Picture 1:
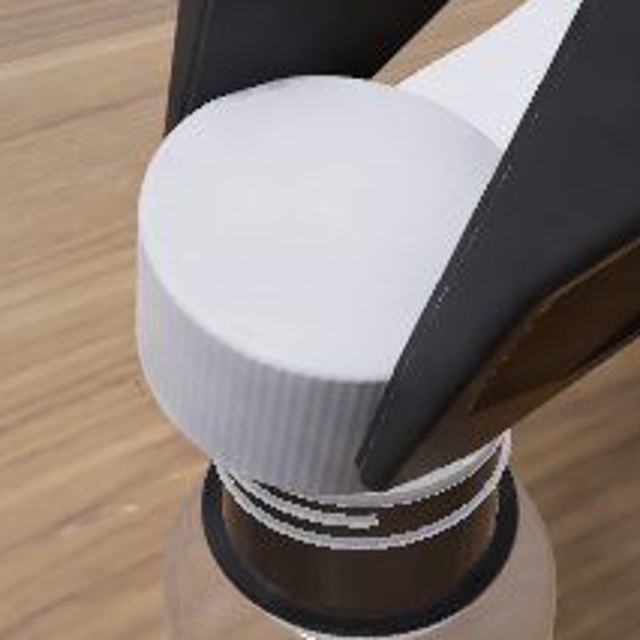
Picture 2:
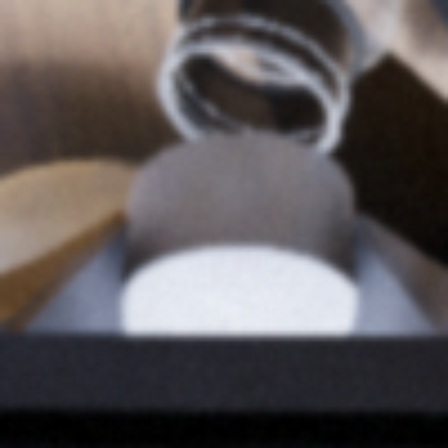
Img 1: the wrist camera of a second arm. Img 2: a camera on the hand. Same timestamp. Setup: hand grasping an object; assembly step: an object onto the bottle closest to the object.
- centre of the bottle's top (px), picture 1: (360, 378)
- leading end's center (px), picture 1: (321, 336)
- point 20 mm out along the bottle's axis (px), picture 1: (361, 224)
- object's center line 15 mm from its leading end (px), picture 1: (339, 234)
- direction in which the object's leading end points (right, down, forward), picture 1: [-0.11, 0.77, 0.63]
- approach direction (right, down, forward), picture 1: [0.01, 0.90, 0.44]
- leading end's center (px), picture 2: (246, 197)
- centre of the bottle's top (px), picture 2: (246, 111)
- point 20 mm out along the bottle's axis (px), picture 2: (211, 221)
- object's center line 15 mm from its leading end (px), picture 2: (245, 293)
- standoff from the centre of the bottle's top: 11.0 mm
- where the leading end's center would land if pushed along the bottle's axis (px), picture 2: (262, 139)
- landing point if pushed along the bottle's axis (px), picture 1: (322, 420)

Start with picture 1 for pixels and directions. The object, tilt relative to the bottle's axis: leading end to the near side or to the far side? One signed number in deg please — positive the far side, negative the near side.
+13

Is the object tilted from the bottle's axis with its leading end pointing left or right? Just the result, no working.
left

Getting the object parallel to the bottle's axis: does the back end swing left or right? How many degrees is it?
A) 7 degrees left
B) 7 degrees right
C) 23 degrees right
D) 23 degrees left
A

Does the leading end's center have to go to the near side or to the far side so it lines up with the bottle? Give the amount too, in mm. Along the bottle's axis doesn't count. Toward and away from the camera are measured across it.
far side, 6.3 mm

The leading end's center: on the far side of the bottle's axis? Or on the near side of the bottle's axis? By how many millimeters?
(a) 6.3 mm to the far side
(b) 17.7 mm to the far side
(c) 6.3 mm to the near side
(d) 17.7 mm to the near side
c

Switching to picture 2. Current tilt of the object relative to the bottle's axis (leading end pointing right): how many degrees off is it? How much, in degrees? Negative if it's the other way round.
-15

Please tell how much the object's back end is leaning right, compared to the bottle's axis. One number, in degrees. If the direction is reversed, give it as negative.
+15
